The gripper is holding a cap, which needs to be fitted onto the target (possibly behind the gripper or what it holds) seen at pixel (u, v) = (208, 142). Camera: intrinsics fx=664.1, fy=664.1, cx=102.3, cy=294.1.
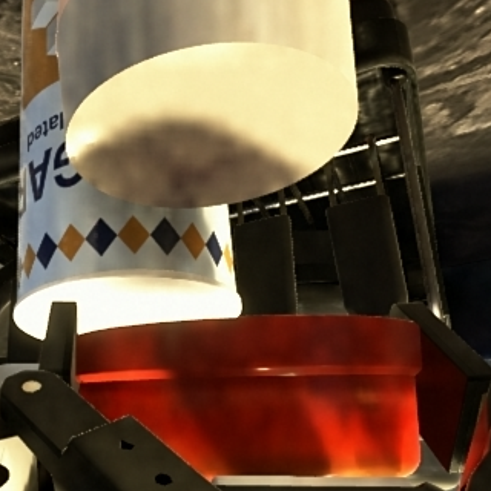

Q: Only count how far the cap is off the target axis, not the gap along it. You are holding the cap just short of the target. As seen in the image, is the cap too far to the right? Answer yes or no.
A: Yes
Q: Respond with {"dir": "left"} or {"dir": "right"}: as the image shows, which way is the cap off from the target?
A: {"dir": "right"}
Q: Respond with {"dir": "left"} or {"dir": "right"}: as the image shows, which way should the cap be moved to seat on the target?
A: {"dir": "left"}
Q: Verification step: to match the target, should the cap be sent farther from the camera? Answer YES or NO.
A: NO
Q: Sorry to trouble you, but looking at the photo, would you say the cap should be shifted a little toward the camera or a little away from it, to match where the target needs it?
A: toward
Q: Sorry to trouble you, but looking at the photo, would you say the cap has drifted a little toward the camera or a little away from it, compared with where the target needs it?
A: away
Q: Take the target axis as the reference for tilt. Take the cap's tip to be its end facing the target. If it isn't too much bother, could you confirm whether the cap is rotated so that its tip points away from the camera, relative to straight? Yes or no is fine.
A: No
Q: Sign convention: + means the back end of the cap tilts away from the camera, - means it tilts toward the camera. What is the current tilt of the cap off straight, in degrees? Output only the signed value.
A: +10
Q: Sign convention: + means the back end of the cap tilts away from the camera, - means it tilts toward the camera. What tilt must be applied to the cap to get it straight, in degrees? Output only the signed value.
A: -10
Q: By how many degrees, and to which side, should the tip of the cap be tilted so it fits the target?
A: 3° to the left
